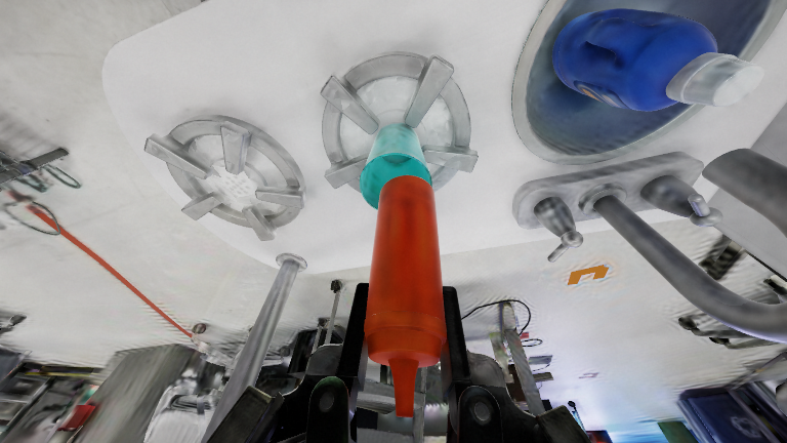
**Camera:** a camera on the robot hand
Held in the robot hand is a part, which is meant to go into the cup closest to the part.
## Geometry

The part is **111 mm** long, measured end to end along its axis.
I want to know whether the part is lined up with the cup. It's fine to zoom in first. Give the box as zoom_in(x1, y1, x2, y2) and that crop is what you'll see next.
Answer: zoom_in(140, 70, 510, 440)
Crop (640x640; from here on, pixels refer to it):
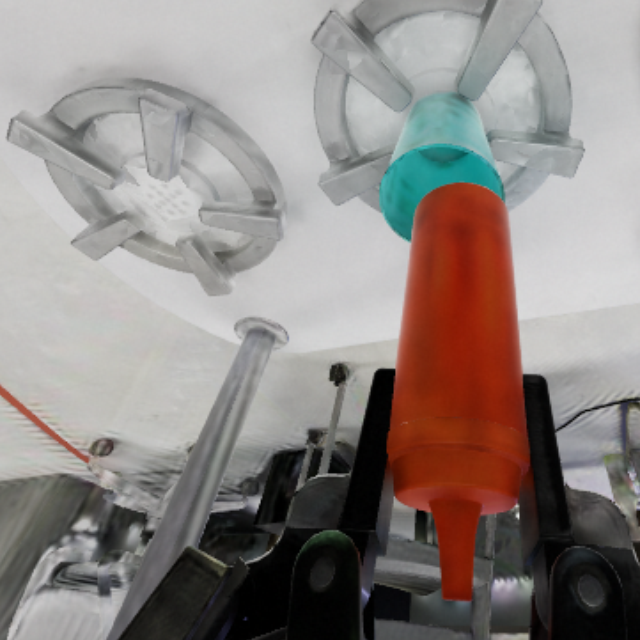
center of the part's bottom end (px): (461, 220)
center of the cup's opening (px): (441, 203)
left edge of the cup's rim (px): (381, 203)
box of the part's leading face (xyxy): [414, 180, 509, 253]
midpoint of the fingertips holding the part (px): (458, 387)
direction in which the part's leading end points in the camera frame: [0.05, -0.72, 0.69]
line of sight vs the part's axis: 40°
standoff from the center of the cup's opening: 6.9 mm
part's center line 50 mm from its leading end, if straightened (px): (464, 323)
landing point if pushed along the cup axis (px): (461, 209)
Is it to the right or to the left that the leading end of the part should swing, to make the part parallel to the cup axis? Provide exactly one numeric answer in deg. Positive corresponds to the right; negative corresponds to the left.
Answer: -2
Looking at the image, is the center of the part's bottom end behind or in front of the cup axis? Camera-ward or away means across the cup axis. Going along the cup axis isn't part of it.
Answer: behind
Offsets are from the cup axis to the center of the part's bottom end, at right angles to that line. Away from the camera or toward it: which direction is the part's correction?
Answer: Toward the camera.
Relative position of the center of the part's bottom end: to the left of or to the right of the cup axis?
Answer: right
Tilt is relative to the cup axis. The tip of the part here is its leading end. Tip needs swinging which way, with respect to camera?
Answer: Away from the camera.
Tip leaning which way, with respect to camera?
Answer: Toward the camera.
